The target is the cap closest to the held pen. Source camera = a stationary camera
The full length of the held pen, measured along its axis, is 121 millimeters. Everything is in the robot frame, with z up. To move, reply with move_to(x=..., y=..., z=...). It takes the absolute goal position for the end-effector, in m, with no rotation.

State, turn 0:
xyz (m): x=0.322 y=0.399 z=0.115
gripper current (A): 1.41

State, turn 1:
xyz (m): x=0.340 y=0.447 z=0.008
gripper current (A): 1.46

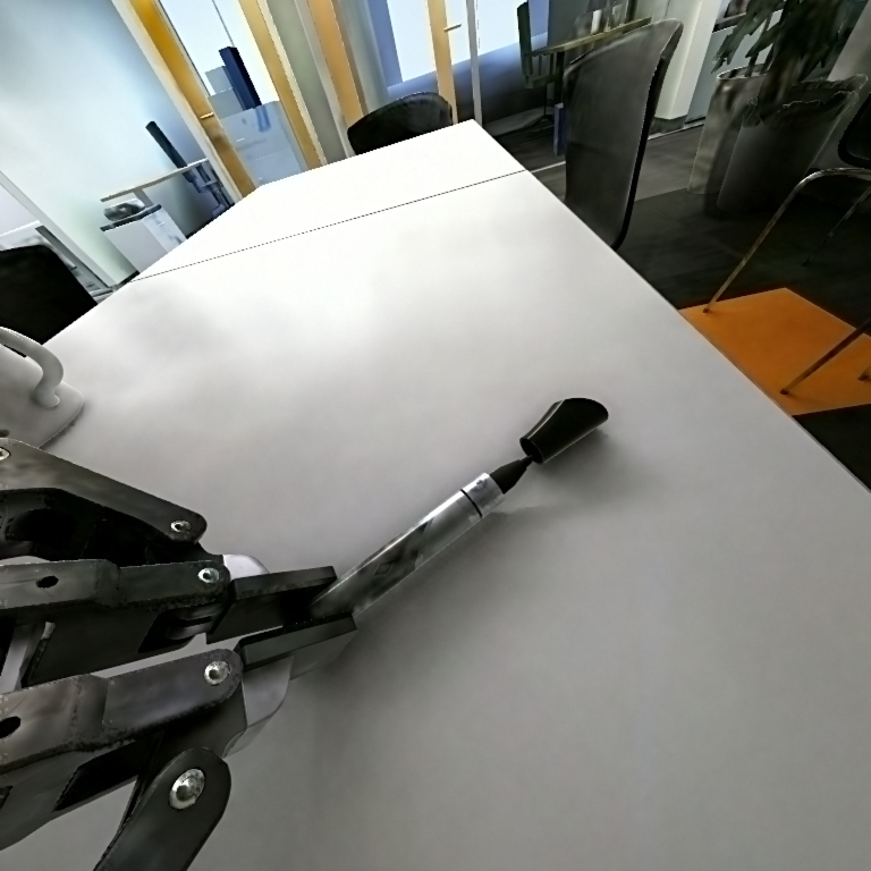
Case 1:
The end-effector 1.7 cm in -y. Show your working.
Now at x=0.340 y=0.447 z=0.008
Move by x=0.000 y=-0.017 z=0.000
x: 0.340 + 0.000 = 0.340
y: 0.447 - 0.017 = 0.430
z: 0.008 + 0.000 = 0.008
=> move_to(x=0.340, y=0.430, z=0.008)
